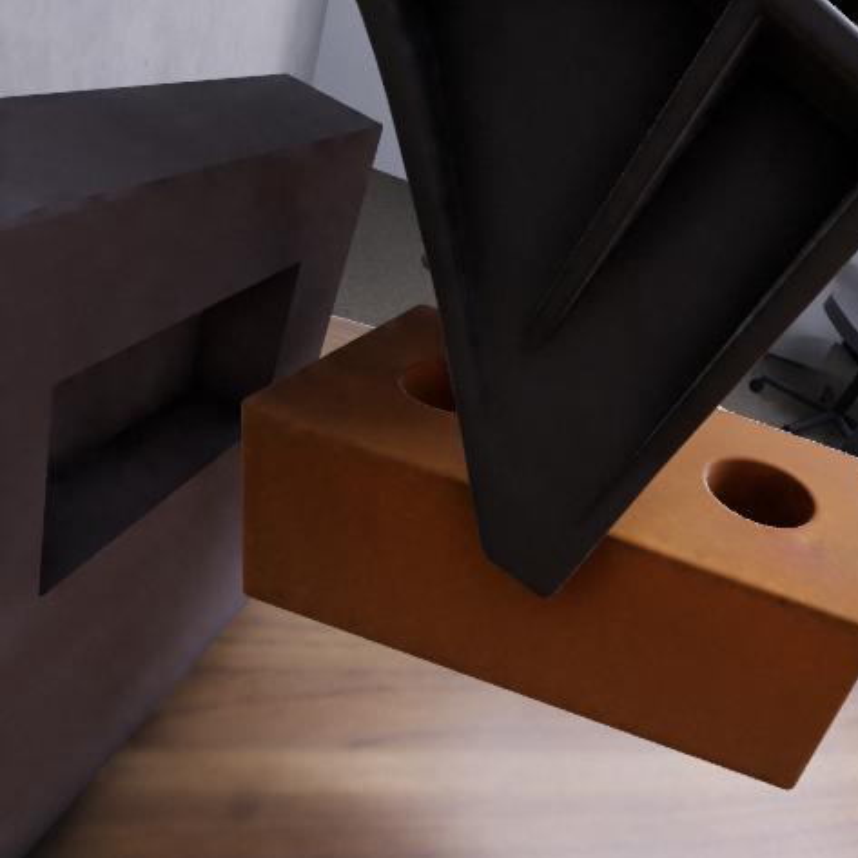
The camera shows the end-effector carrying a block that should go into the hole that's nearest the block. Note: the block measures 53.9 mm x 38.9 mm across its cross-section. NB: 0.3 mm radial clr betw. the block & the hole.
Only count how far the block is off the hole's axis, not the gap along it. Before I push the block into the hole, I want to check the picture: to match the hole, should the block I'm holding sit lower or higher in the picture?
lower
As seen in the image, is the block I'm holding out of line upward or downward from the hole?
upward
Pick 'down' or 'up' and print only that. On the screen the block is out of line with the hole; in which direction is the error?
up
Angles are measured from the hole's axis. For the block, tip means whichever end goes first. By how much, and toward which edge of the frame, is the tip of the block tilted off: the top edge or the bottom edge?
4° toward the bottom edge
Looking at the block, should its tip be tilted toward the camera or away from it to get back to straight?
toward
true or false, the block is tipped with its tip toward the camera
false
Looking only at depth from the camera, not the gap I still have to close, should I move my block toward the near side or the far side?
Toward the near side.
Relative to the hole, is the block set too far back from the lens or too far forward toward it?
Too far back from the lens, 14.4 mm.
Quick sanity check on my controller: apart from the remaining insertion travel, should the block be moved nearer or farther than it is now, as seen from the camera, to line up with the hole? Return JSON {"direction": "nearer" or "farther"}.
{"direction": "nearer"}
